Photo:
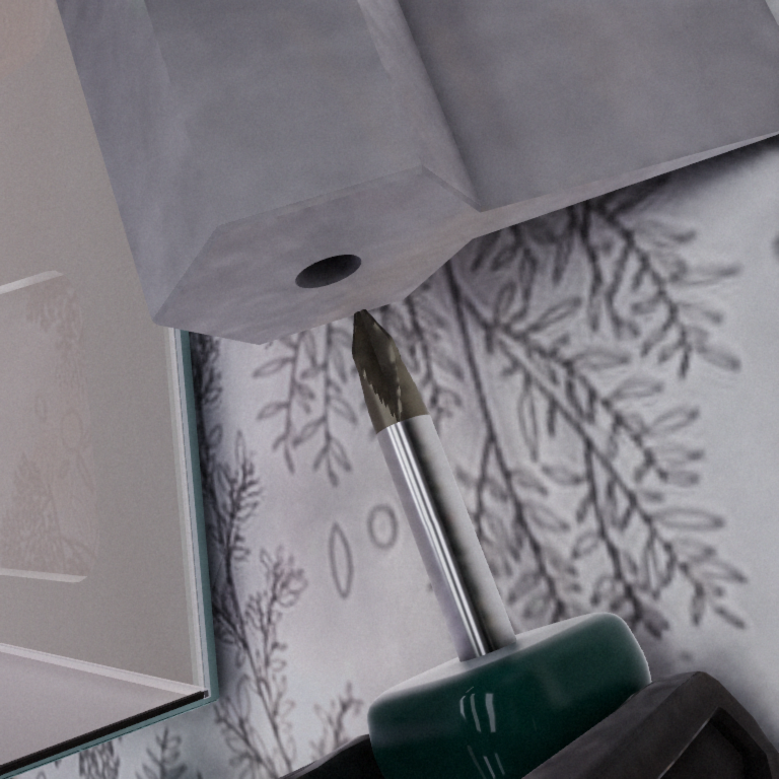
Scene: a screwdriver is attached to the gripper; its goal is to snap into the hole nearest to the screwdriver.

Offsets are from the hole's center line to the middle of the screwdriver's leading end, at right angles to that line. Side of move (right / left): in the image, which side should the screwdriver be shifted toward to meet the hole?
Left

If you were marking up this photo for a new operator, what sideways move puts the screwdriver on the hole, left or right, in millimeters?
Left, 2 mm

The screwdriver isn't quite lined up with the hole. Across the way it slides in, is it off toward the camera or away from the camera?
away
